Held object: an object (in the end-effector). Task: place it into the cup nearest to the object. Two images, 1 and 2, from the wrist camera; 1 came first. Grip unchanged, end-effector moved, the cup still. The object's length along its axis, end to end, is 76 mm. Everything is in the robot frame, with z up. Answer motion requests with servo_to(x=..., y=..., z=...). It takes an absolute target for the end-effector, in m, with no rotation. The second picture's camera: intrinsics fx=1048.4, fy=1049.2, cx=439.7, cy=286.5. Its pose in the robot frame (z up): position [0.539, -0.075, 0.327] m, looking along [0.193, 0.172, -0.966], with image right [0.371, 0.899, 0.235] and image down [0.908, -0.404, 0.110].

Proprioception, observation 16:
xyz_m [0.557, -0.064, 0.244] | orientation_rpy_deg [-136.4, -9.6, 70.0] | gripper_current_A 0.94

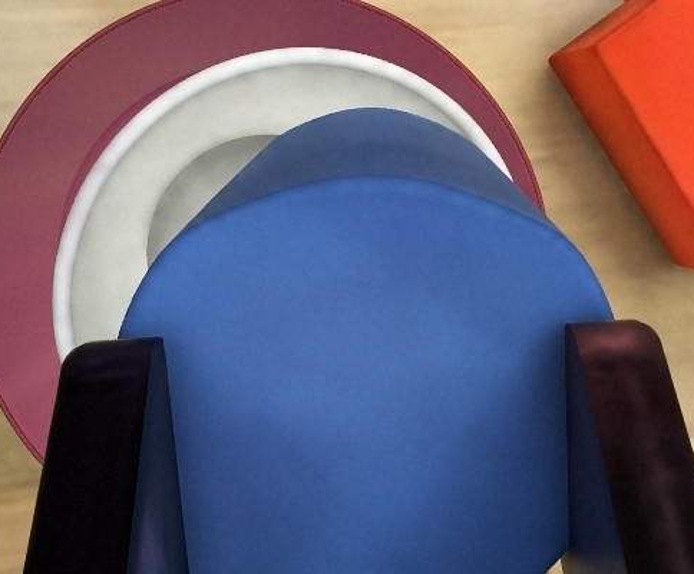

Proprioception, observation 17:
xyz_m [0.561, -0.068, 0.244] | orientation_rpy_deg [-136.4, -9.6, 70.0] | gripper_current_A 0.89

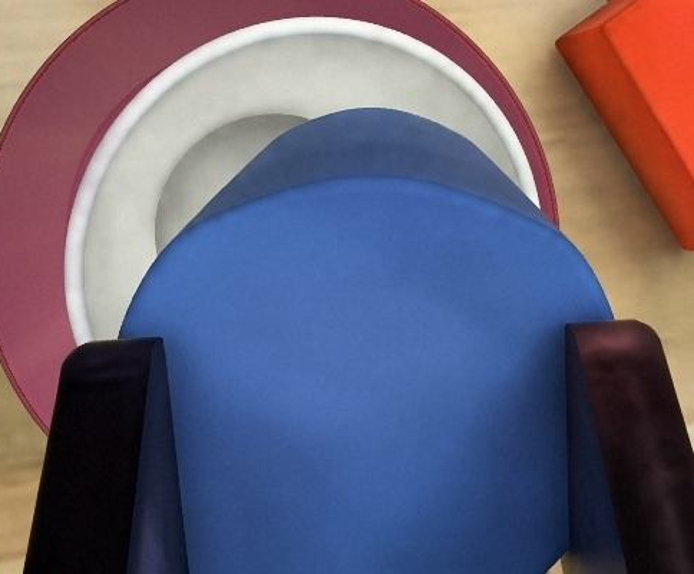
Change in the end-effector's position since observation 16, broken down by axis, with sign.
[0.004, -0.004, 0.000]

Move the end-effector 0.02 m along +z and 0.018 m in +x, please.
servo_to(x=0.579, y=-0.068, z=0.264)

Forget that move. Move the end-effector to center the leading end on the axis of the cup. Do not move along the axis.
servo_to(x=0.563, y=-0.075, z=0.244)
